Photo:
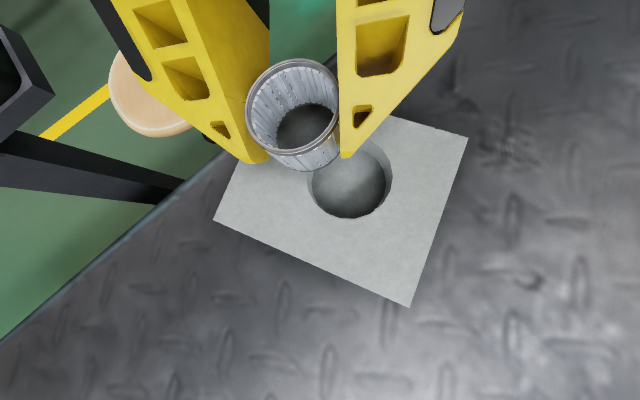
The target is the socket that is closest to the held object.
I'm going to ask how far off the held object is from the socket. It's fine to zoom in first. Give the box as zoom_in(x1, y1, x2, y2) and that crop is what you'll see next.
zoom_in(210, 30, 450, 270)
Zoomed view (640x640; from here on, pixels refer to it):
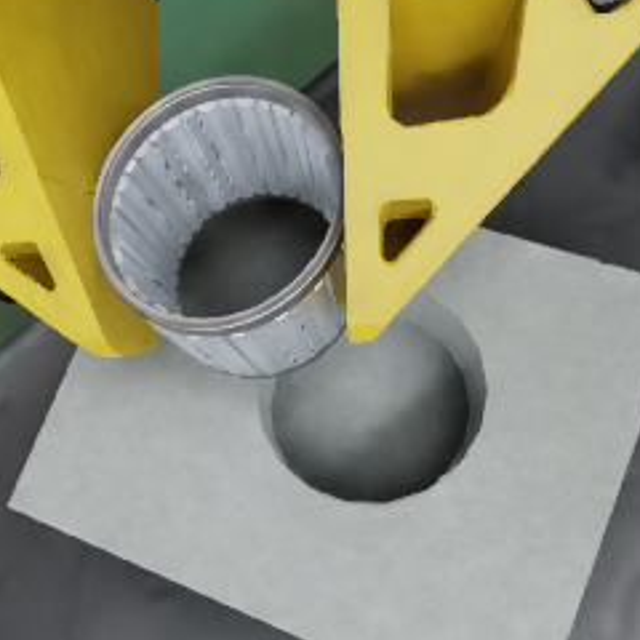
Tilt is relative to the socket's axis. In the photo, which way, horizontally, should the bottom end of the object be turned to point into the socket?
Left
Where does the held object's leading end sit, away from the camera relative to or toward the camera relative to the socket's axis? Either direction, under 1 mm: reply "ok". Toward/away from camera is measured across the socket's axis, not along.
away
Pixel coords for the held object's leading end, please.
x=262, y=282
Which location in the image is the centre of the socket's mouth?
x=368, y=389
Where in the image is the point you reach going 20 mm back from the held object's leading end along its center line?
x=220, y=210
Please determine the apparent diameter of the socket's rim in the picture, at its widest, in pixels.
230 px
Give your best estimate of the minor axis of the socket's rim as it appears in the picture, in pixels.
220 px
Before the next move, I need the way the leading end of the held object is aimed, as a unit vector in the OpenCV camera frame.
[0.20, 0.12, 0.97]
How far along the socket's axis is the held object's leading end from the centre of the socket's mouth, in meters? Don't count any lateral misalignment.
Can't tell exactly from nearly end-on: probably 0.0000 to 0.0070 m. A look from the side would settle it.
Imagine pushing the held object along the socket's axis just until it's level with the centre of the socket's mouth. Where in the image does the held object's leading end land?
x=267, y=295
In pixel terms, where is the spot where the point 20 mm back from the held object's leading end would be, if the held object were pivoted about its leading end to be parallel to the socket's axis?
x=231, y=208
